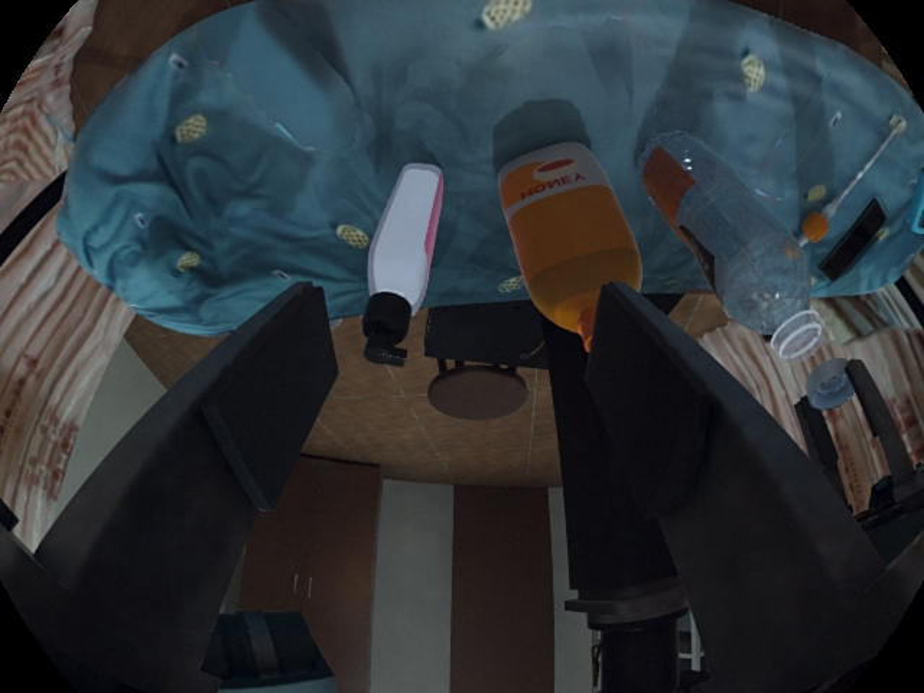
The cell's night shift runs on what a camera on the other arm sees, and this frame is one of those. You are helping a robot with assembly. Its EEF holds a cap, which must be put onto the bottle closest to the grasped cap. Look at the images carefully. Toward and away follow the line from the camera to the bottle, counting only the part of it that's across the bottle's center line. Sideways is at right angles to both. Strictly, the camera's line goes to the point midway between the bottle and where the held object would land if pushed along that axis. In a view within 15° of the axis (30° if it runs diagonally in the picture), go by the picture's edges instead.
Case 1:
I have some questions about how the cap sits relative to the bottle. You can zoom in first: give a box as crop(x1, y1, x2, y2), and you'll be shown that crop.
crop(750, 280, 900, 430)
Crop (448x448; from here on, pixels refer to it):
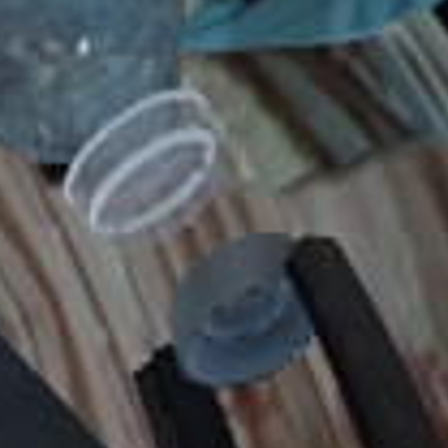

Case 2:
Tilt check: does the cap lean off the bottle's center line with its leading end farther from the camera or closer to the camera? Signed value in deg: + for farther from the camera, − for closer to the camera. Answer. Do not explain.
17
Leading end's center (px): (237,287)
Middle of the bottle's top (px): (167,210)
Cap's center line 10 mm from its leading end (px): (250,329)
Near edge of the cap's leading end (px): (219,242)
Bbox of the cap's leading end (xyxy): [165, 228, 306, 340]
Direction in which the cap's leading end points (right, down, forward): [0.31, -0.73, 0.61]
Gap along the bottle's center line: 2.3 cm
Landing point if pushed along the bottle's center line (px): (189,190)
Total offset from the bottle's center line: 0.7 cm
